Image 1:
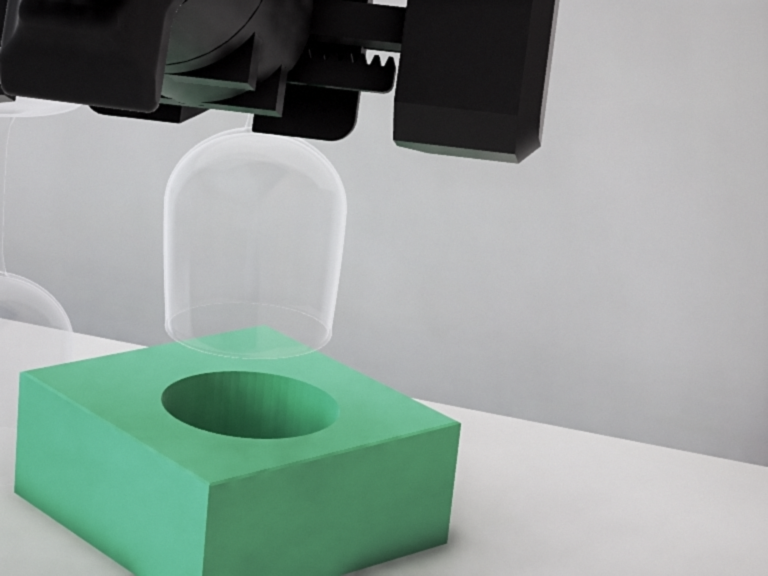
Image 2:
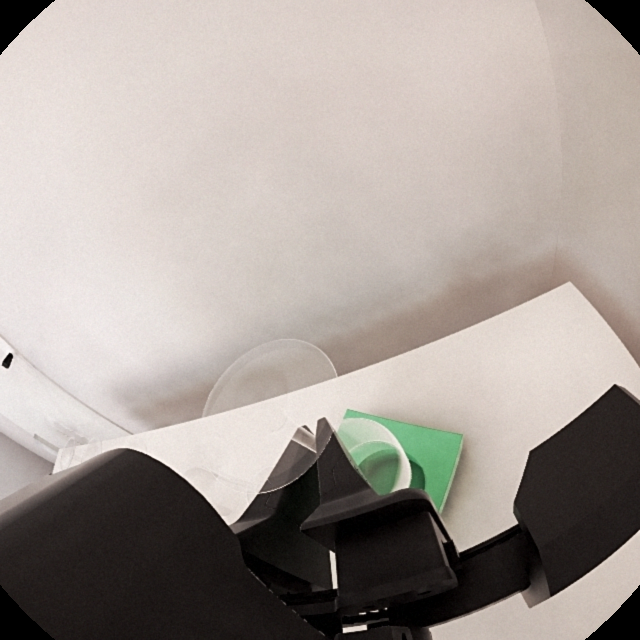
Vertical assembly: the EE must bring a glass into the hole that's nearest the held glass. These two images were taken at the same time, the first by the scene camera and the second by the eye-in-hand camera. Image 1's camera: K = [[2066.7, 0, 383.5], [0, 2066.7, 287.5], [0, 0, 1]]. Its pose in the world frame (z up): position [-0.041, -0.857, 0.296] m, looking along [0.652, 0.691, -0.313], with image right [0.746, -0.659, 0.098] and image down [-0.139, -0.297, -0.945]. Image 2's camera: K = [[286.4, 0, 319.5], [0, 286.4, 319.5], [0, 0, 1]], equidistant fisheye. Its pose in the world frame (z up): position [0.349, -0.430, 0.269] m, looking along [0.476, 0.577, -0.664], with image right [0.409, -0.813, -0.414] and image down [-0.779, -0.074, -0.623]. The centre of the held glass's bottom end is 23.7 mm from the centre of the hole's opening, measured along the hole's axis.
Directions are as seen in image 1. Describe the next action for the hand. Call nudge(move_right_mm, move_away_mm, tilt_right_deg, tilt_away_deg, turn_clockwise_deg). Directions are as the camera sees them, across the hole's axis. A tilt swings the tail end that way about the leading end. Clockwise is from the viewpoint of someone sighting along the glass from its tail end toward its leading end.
nudge(2.8, -4.5, 1, 0, 0)
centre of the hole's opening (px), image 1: (250, 403)
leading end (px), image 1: (248, 330)
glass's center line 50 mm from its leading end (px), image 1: (257, 183)
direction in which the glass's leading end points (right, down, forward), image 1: [-0.08, 0.94, 0.32]
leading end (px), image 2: (373, 476)
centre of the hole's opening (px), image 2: (387, 484)
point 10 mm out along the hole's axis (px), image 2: (384, 482)
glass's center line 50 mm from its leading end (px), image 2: (349, 463)
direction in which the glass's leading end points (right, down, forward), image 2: [0.43, 0.61, 0.67]
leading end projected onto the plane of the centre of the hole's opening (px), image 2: (381, 481)
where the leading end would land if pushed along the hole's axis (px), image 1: (242, 397)
